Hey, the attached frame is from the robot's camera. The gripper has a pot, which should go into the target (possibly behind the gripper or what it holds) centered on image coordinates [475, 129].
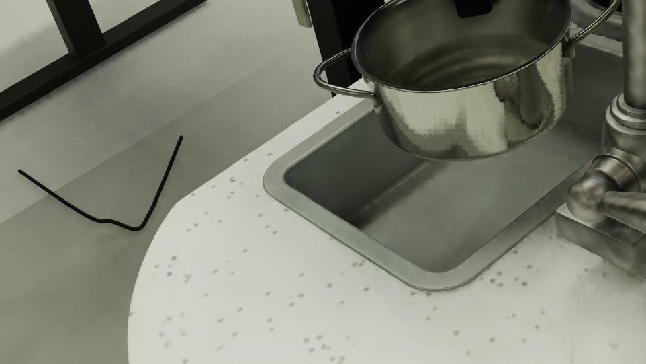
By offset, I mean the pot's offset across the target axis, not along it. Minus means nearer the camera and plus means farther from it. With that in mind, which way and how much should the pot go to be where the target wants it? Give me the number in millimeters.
+21.7 mm
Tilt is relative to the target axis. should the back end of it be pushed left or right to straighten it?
right
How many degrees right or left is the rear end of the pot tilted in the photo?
2° left.
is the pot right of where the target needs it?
yes
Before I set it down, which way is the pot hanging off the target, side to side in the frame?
Right
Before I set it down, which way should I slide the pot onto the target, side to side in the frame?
Left
